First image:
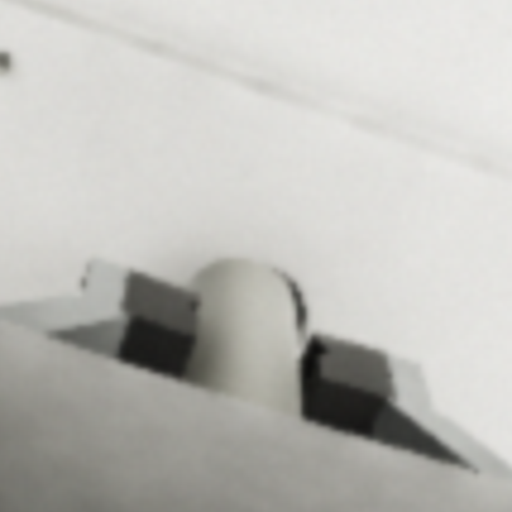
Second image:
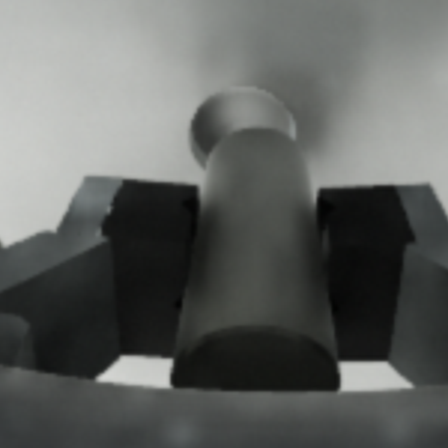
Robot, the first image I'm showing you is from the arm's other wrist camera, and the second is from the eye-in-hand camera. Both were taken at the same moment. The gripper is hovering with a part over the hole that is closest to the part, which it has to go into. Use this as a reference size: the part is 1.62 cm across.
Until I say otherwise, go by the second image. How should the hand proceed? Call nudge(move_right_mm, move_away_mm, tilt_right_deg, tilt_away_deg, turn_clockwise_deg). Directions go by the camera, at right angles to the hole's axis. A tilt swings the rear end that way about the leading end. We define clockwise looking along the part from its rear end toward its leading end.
nudge(-1.6, -3.8, 5, -1, 0)
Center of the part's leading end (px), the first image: (237, 310)
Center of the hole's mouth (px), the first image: (247, 317)
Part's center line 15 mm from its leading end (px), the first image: (235, 354)
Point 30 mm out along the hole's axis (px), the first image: (226, 411)
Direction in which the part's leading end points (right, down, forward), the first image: [-0.03, -0.21, 0.98]
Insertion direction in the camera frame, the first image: [0.05, -0.22, 0.97]
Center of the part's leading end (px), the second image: (257, 171)
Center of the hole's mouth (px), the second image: (242, 136)
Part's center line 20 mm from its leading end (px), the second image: (257, 238)
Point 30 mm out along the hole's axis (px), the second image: (254, 223)
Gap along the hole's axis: 6.6 mm
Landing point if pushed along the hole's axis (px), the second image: (255, 155)
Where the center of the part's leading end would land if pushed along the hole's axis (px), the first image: (241, 292)
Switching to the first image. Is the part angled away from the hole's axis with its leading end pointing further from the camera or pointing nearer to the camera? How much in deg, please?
1.6° further
